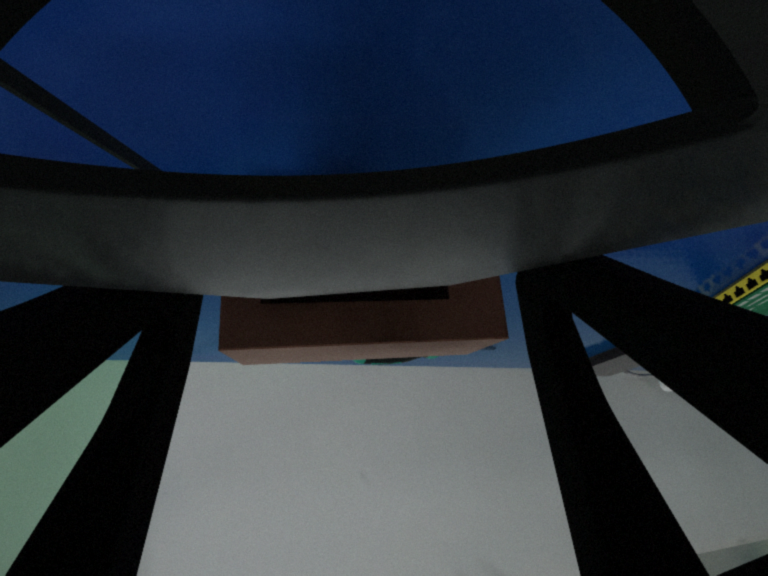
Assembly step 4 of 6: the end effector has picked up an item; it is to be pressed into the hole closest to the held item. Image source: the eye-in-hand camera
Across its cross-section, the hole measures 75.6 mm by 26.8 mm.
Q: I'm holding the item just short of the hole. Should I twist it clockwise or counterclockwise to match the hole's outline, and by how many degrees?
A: Clockwise, 2.3 degrees.

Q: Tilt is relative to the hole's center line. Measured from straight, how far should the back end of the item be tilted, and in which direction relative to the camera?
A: 15.0°, away from the camera

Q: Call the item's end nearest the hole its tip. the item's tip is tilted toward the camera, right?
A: no

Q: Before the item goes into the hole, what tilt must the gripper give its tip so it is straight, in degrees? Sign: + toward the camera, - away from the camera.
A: +15.0°

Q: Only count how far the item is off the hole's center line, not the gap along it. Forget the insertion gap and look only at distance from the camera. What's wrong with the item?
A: Too close to the camera.

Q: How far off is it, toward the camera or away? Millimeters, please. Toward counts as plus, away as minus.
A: +2 mm
